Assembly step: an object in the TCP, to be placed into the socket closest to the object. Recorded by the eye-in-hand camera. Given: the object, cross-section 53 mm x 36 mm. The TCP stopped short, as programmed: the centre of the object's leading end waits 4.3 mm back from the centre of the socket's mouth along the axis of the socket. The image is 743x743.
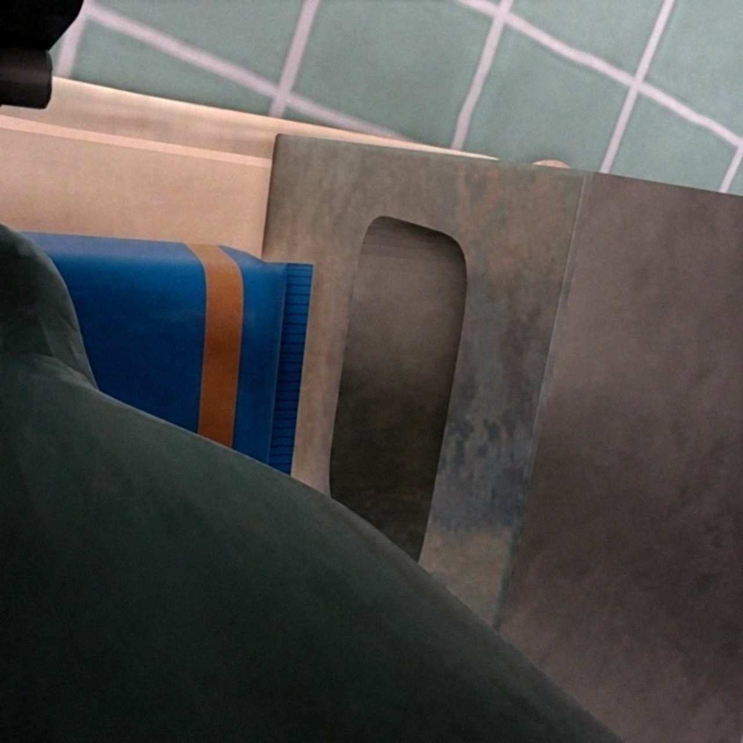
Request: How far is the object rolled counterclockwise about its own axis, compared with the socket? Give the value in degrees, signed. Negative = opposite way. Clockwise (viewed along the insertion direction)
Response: -0.9
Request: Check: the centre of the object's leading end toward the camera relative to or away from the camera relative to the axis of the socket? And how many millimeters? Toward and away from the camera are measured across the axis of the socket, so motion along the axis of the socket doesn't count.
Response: away, 30.8 mm
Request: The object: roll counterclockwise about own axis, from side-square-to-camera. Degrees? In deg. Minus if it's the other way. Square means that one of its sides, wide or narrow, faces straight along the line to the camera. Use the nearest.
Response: -18.1
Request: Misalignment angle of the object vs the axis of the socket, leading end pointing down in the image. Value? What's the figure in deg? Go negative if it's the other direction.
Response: -0.7
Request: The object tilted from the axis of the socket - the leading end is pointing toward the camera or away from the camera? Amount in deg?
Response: toward, 3.5 deg
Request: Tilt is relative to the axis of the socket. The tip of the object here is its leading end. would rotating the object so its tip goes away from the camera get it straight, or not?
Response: yes
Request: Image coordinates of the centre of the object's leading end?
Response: [299, 390]
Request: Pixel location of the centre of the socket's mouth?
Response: [387, 392]
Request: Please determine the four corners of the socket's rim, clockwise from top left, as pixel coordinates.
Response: [364, 209], [477, 241], [413, 604], [323, 499]
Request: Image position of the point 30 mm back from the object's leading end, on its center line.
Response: [145, 389]
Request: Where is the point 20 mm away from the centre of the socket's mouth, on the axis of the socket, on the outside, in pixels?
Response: [275, 389]
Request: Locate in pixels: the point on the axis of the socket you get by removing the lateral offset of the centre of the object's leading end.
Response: [364, 391]
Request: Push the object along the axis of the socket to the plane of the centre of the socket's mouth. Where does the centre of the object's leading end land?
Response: [319, 390]
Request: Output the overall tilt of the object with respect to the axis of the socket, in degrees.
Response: 3.5 deg
